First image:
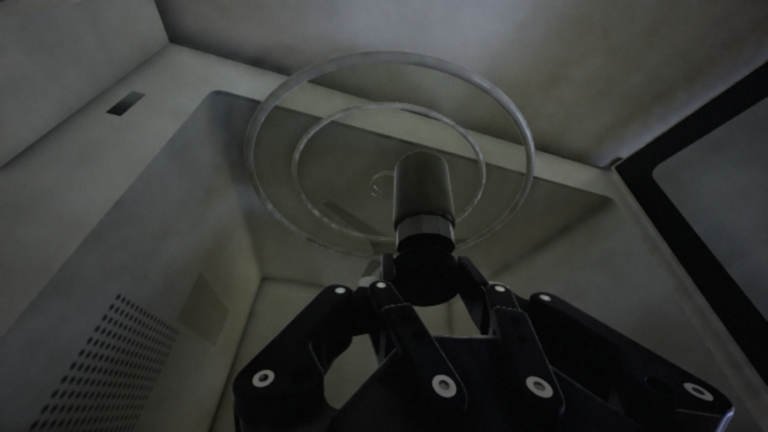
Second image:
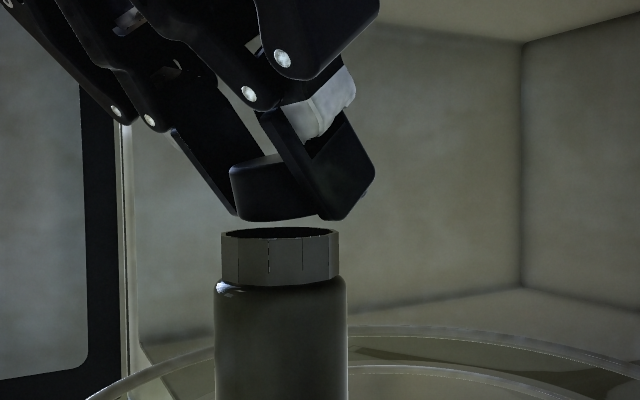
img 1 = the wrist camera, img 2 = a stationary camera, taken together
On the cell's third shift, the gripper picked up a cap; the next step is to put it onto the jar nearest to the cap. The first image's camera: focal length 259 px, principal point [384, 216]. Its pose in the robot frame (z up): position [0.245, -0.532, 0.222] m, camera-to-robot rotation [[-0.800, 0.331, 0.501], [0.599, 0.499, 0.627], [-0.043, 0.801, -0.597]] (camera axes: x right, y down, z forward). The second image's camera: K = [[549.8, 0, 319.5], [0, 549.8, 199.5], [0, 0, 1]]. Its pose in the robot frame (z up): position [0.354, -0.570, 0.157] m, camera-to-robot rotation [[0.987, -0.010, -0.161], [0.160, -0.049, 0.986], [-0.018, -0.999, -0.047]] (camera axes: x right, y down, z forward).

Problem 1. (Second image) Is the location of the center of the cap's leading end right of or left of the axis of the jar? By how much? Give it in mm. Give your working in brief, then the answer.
Leading end at [303, 205], jar at [279, 232]
Gap along the axis ≈ 7.9 mm
Pushed straight on, it lands at [304, 229]
Its miss has a component of 25.0 px right
Scale that way ≈ 3.12 px/mm
Offset = 25.0 / 3.12 = 8.0 mm
So: Right, 8.0 mm

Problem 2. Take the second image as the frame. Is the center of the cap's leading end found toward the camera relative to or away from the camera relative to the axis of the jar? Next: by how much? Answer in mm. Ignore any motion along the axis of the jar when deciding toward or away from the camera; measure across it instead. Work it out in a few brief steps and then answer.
The second image: leading end at [303, 205], jar at [279, 232]
The first image: leading end at [423, 266], jar at [425, 248]
Let g be the gap along the axis, d the offset away from the second image's camera, and s the offset to the right in the second image
s ≈ 8.0 mm
In the second image it looks 8.5 mm out along the axis: 0.99 g + 0.1 d = 8.5
In the first image it looks -2.1 mm across the axis (right is positive): 0.64 d - 0.77 s = -2.1
Solving: g = 7.9 mm, d = 6.3 mm
So: Away, 6.3 mm

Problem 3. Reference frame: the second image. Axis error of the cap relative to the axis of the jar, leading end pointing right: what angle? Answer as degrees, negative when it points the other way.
10

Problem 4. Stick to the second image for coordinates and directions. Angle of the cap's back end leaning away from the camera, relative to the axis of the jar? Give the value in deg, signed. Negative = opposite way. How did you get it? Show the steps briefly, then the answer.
If it were straight, the cap would be seen about 87° from end-on
It's seen about 80° from end-on
Its back end leans 87 - 80 = 7° toward the camera, so its leading end points away from the camera
So: -7
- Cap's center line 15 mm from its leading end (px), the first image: [425, 286]
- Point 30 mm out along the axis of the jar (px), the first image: [428, 294]
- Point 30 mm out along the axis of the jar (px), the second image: [277, 136]
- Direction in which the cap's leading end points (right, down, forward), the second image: [0.18, 0.97, 0.17]
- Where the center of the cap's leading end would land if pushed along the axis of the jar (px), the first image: [422, 255]

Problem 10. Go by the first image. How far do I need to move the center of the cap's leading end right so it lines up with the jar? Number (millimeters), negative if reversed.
2.0

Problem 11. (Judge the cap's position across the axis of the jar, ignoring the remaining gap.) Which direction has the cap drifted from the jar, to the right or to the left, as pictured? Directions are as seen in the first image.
It has drifted to the left.
